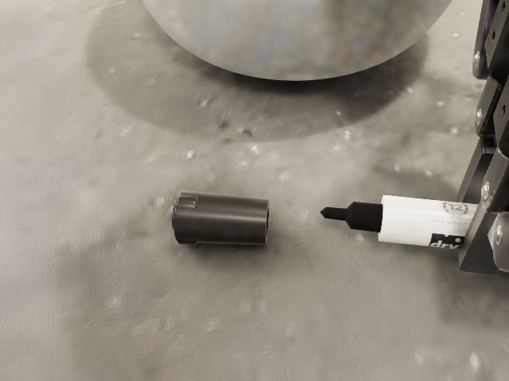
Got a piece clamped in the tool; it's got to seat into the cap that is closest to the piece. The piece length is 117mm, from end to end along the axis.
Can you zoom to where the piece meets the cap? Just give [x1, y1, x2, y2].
[230, 140, 450, 360]
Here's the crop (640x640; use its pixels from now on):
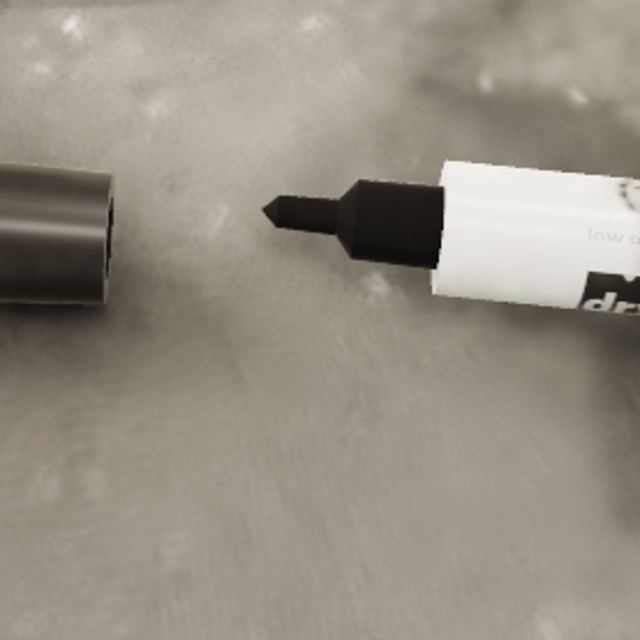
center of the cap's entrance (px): [109, 238]
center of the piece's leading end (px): [260, 209]
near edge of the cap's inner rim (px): [106, 238]
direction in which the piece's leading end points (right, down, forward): [-0.99, -0.10, 0.13]
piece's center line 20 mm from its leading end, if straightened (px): [430, 220]
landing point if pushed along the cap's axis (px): [110, 199]
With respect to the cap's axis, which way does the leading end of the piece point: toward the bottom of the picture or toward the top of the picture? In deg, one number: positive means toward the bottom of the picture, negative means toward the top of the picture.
-2.1
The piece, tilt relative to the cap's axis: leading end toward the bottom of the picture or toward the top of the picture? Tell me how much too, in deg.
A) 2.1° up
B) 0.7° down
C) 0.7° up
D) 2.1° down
A
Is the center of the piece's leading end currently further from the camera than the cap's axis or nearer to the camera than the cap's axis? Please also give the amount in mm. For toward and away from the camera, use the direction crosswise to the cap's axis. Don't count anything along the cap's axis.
Unclear from this view: somewhere between 8.0 mm nearer and 13.0 mm further. I'd look again from closer, or from another side.
